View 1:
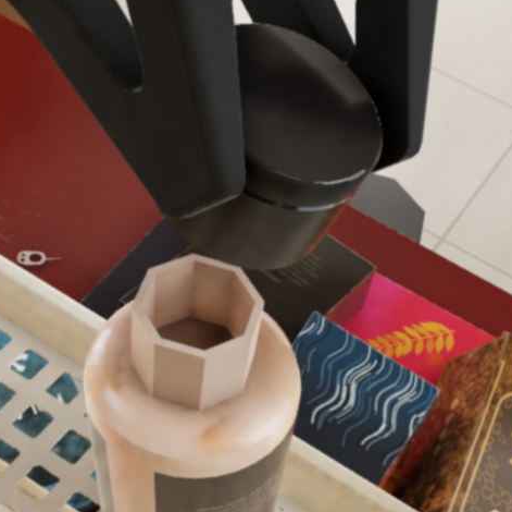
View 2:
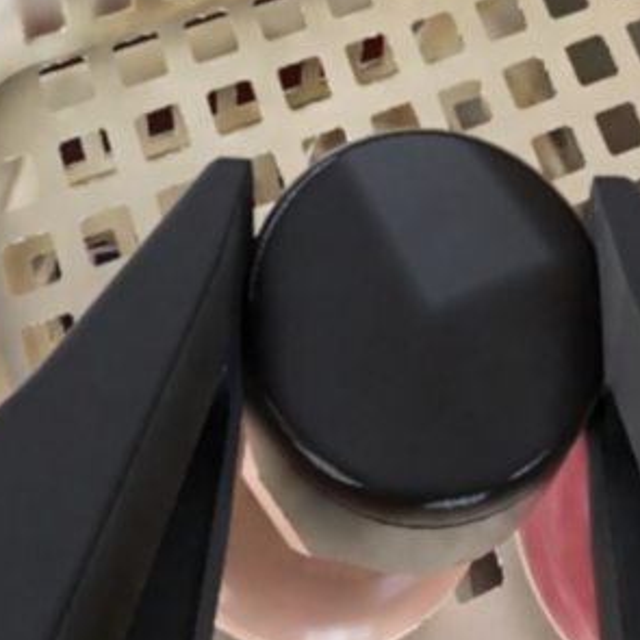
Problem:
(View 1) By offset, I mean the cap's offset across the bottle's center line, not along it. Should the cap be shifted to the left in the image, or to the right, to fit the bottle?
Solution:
It should be shifted to the left.
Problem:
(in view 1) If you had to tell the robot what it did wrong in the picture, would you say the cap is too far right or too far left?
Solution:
I'd say it's too far right.
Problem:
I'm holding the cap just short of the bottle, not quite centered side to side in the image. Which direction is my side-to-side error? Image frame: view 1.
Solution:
Rightward.
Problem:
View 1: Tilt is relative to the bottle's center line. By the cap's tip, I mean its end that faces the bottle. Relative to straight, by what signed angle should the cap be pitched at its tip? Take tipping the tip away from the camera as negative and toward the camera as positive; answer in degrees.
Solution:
+4°
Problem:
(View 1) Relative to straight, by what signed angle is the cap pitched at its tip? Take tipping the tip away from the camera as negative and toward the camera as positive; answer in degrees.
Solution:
-4°
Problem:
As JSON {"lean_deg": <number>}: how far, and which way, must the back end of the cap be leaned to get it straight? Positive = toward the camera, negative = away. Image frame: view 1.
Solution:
{"lean_deg": -4}
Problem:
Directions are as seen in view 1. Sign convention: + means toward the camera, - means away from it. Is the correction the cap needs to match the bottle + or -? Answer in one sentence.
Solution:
The correction is -.
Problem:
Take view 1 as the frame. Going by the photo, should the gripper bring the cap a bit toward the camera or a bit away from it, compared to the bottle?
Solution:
A bit away from the camera, 1.8 mm.
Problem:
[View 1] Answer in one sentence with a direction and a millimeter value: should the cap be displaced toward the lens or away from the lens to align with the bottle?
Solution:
It should be displaced 1.8 mm away from the lens.
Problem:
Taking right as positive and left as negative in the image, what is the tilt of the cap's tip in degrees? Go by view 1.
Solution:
-16°
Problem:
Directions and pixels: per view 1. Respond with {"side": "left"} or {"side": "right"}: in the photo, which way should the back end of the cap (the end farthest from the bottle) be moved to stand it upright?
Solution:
{"side": "left"}
